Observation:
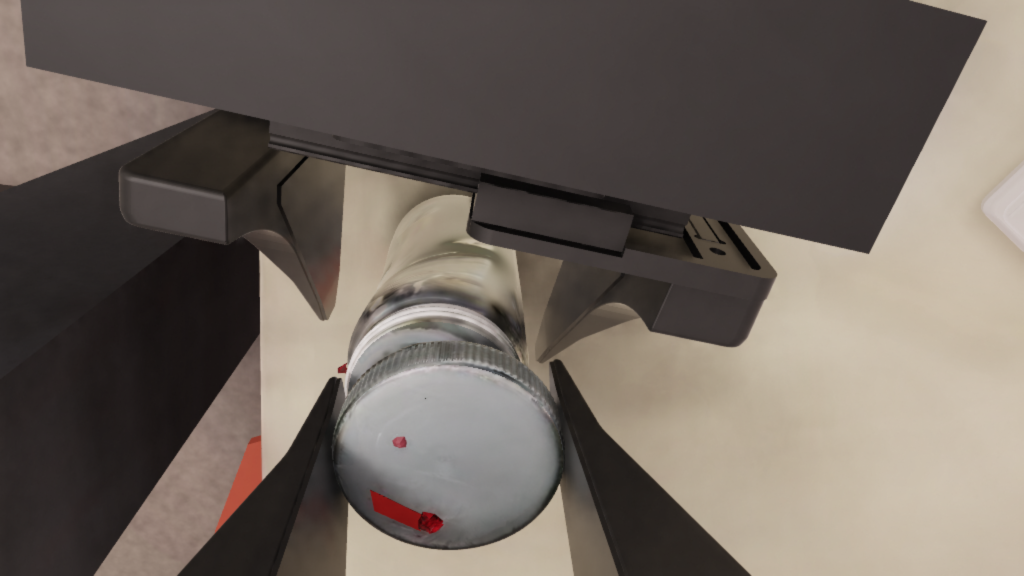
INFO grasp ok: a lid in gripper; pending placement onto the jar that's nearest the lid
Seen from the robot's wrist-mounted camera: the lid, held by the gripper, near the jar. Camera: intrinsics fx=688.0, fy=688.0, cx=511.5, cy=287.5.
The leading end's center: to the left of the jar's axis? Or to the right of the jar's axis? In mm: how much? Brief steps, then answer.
Leading end at [451, 436], jar at [434, 399]
Gap along the axis ≈ 14.2 mm
Pushed straight on, it lands at [453, 403]
Its miss has a component of 19.4 px to the right
Scale that way ≈ 3.93 px/mm
Offset = 19.4 / 3.93 = 4.9 mm
Answer: Right, 4.9 mm
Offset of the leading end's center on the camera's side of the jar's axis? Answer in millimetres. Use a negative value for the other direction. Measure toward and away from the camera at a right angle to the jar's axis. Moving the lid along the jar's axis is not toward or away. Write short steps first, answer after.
Leading end at [451, 436], jar at [434, 399]
Gap along the axis ≈ 14.2 mm
Pushed straight on, it lands at [453, 403]
Its miss has a component of 3.0 px further from the camera
Scale that way ≈ 3.38 px/mm
Offset = 3.0 / 3.38 = 0.9 mm
Answer: -0.9
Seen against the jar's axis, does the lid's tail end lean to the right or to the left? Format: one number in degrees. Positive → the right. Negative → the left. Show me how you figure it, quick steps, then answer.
Leading end at [451, 436]
10 mm back along its center line: [449, 463]
If it were straight, that would be at [449, 462]
The difference has a component of 0.1 px to the left
At about 4.49 px/mm, that's 0.1 / 4.49 = 0.0 mm
Its tail end leans asin(0.0 / 10) = 0° that way
Answer: 0
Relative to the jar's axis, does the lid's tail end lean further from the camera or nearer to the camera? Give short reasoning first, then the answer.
Leading end at [451, 436]
10 mm back along its center line: [449, 463]
If it were straight, that would be at [449, 462]
The difference has a component of 1.2 px further from the camera
At about 3.71 px/mm, that's 1.2 / 3.71 = 0.3 mm
Its tail end leans asin(0.3 / 10) = 2° that way, so its leading end points nearer to the camera
Answer: Further
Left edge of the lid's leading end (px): [338, 426]
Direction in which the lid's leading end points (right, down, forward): [-0.03, -0.41, 0.91]
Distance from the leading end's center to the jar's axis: 5.0 mm
